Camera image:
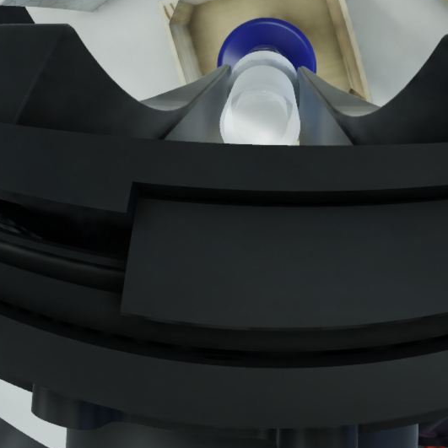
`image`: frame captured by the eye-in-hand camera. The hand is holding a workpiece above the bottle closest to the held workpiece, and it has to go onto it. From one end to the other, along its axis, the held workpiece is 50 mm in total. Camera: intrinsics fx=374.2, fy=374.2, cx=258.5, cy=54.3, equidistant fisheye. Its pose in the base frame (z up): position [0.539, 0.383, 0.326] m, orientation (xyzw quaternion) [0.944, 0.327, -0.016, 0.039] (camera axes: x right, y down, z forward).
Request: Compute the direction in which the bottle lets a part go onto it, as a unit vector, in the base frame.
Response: [0.00, 0.00, -1.00]

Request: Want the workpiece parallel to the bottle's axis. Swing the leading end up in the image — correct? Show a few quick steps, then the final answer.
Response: Leading end at (264, 85)
50 mm back along its center line: (259, 127)
If it were straight, that would be at (255, 112)
The difference has a component of 15.4 px down in the image
At about 3.64 px/mm, that's 15.4 / 3.64 = 4.2 mm
Its back end leans asin(4.2 / 50) = 5° that way, so its leading end points up in the image
=> No

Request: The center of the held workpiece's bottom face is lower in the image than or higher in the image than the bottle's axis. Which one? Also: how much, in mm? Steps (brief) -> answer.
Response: Leading end at (264, 85), bottle at (264, 72)
Gap along the axis ≈ 20.0 mm
Pushed straight on, it lands at (265, 78)
Its miss has a component of 6.4 px down in the image
Scale that way ≈ 2.21 px/mm
Offset = 6.4 / 2.21 = 2.9 mm
=> 2.9 mm lower

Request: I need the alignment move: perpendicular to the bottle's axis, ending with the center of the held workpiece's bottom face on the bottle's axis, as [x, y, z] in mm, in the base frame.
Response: [-2.2, 2.0, 0.0]

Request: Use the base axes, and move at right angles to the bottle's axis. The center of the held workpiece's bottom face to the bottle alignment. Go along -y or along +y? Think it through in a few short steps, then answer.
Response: Move right ≈ -0.5 mm, along [0.79, 0.62, 0.00]
Move down in the image ≈ -2.9 mm, along [0.62, -0.79, 0.00]
y: -0.5 × 0.62 + -2.9 × -0.79 = 2.0 mm
=> +y

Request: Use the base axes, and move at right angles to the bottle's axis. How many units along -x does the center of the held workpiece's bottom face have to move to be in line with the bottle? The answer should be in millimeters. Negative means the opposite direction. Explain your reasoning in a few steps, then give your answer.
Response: Move right ≈ -0.5 mm, along [0.79, 0.62, 0.00]
Move down in the image ≈ -2.9 mm, along [0.62, -0.79, 0.00]
x: -0.5 × 0.79 + -2.9 × 0.62 = -2.2 mm
=> +2.2

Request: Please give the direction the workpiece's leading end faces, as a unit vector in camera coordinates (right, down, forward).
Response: [0.04, -0.15, 0.99]

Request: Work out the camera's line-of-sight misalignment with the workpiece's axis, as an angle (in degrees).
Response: 13

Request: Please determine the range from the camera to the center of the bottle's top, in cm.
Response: 16.8 cm
